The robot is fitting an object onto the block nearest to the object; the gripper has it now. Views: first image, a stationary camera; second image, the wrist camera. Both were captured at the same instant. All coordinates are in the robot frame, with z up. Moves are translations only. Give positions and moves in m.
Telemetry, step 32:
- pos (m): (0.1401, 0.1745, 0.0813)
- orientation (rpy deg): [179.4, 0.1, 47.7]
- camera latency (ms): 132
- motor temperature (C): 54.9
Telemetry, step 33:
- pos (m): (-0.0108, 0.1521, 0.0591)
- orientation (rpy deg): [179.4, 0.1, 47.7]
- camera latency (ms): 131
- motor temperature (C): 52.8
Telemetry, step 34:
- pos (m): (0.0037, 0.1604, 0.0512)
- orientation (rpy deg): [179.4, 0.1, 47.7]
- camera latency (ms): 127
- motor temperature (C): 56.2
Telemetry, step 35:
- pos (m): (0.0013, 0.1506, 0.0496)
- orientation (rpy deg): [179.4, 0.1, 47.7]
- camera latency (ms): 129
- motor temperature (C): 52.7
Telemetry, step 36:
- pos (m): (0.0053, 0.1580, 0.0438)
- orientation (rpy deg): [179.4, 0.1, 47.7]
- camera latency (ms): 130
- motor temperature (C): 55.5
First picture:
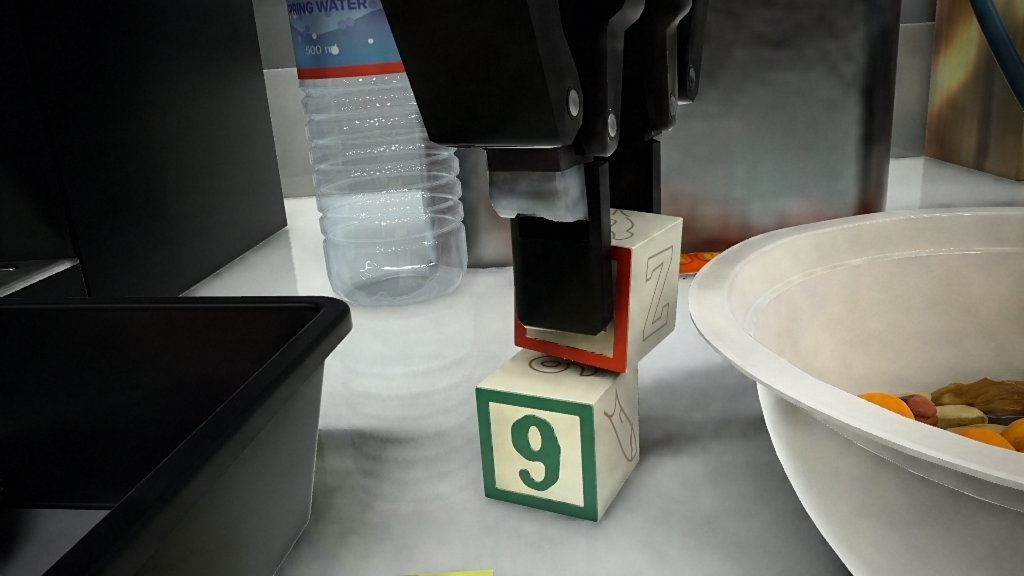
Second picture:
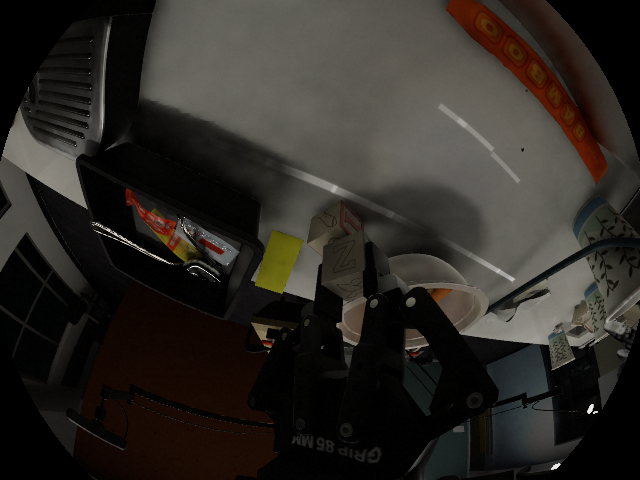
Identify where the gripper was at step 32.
(0.1401, 0.1745, 0.0813)
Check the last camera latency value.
130 ms
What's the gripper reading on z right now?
0.0438 m
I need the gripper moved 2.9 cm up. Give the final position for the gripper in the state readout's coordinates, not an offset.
(0.0053, 0.1580, 0.0728)
